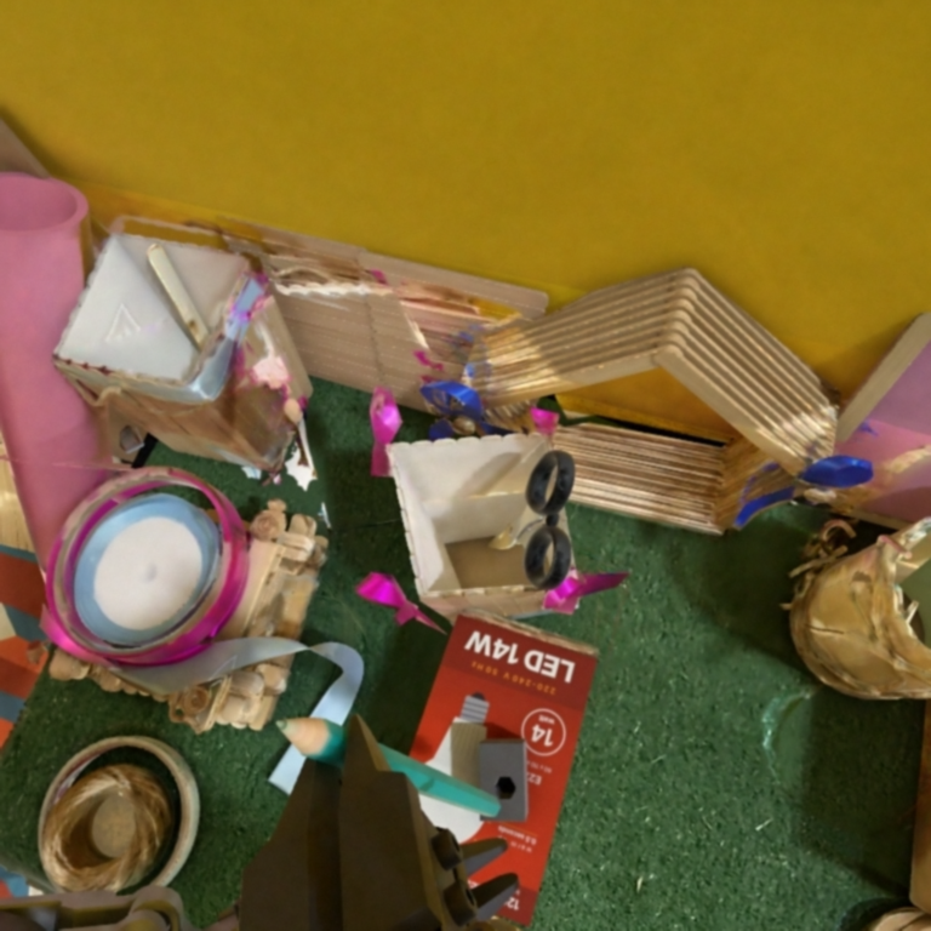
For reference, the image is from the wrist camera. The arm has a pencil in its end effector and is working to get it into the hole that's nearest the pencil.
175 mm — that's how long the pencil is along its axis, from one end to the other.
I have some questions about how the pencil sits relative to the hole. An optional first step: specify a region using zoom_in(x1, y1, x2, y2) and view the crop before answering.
zoom_in(410, 720, 540, 850)
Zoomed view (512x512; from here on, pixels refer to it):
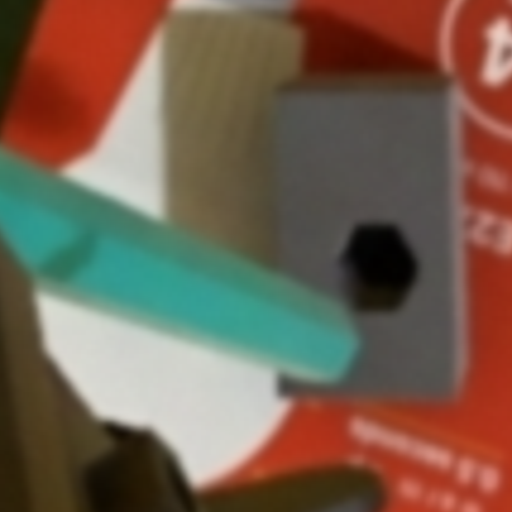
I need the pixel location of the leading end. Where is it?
(321, 341)
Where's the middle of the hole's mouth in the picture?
(374, 268)
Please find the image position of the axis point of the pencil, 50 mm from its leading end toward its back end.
(190, 289)
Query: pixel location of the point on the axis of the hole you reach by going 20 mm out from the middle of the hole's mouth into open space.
(359, 292)
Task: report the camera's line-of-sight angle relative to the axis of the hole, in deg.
7.8°
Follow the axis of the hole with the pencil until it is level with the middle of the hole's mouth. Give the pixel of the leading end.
(348, 297)
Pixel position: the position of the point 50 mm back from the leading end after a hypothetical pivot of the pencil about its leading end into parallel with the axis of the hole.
(264, 433)
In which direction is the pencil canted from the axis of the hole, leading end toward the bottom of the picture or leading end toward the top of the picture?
Down
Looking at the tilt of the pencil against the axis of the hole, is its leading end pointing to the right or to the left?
Right
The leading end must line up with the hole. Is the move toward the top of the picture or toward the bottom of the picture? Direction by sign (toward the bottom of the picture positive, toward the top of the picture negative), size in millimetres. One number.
-3
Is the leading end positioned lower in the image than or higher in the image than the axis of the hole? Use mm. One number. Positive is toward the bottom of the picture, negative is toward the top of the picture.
3
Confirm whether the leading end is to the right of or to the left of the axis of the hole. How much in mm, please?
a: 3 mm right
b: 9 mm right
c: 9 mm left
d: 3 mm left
d
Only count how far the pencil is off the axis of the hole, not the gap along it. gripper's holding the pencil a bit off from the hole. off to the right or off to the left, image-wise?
to the left
